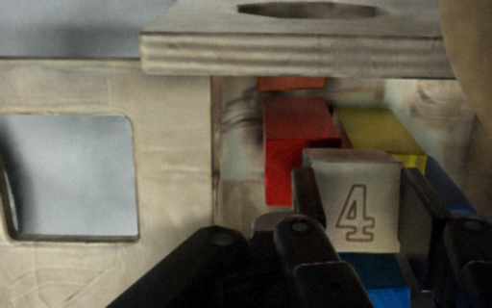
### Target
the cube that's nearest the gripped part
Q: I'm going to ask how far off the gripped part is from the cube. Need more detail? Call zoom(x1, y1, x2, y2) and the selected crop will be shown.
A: zoom(210, 58, 460, 308)
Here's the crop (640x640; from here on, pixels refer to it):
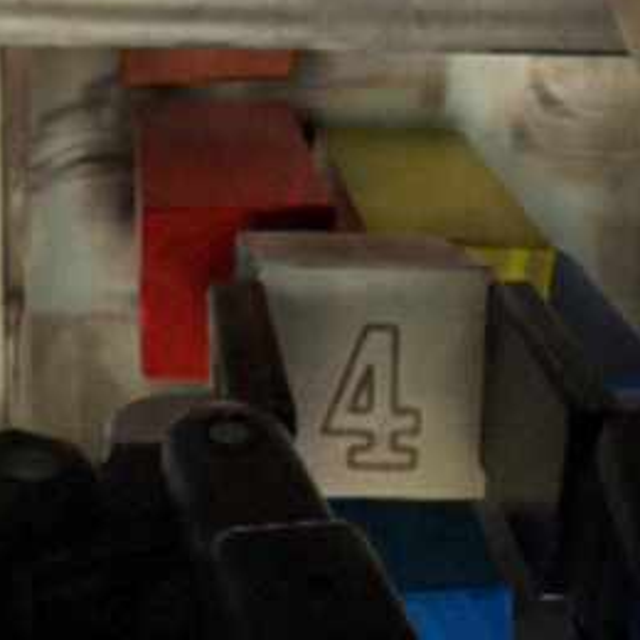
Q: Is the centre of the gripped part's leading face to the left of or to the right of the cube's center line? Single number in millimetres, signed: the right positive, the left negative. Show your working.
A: Leading end at (335, 334), cube at (236, 296)
Gap along the axis ≈ 12.2 mm
Pushed straight on, it lands at (323, 298)
Its miss has a component of 82.8 px to the right
Scale that way ≈ 6.7 px/mm
Offset = 82.8 / 6.7 = 12.4 mm
=> +12.4
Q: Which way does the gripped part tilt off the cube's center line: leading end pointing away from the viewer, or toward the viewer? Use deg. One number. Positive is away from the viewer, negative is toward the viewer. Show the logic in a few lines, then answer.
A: Leading end at (335, 334)
20 mm back along its center line: (360, 367)
If it were straight, that would be at (359, 402)
The difference has a component of 31.5 px toward the viewer
At about 6.87 px/mm, that's 31.5 / 6.87 = 4.6 mm
Its rear end leans asin(4.6 / 20) = 13° that way, so its leading end points away from the viewer
=> +13
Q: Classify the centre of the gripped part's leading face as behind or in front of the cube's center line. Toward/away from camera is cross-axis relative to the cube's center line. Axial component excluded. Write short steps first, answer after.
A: Leading end at (335, 334), cube at (236, 296)
Gap along the axis ≈ 12.2 mm
Pushed straight on, it lands at (323, 298)
Its miss has a component of 24.6 px away from the viewer
Scale that way ≈ 6.03 px/mm
Offset = 24.6 / 6.03 = 4.1 mm
=> behind
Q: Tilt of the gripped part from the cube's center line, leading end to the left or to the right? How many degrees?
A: left, 4°
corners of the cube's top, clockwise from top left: (140, 207), (338, 205), (328, 381), (140, 382)
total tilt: 14°
